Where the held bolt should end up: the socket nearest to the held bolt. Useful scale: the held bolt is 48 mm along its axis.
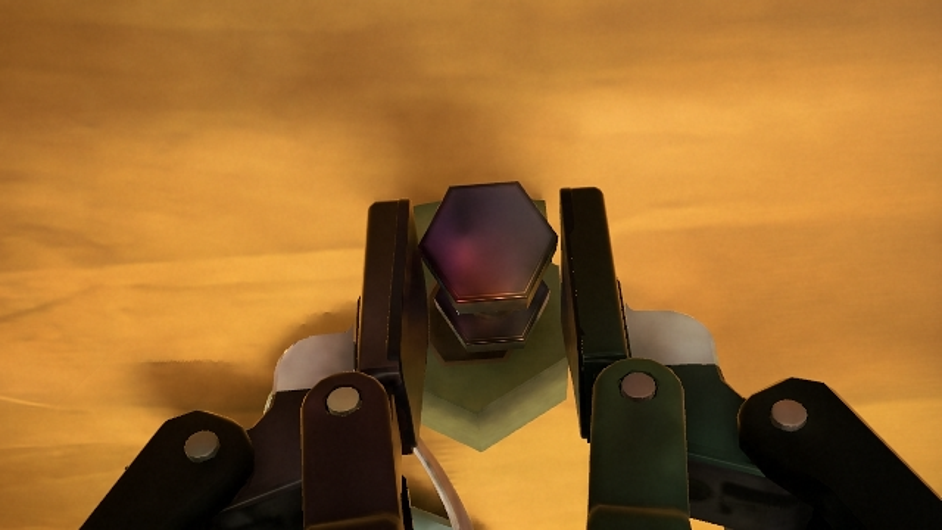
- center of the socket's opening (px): [471, 315]
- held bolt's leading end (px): [492, 304]
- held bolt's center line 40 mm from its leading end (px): [488, 253]
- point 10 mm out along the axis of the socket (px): [469, 290]
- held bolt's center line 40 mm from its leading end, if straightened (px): [484, 188]
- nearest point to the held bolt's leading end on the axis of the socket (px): [471, 307]
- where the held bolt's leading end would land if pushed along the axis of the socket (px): [493, 312]
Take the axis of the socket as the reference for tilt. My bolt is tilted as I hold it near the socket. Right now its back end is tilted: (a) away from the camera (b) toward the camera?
b
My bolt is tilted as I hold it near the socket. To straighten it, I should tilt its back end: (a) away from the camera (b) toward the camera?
a
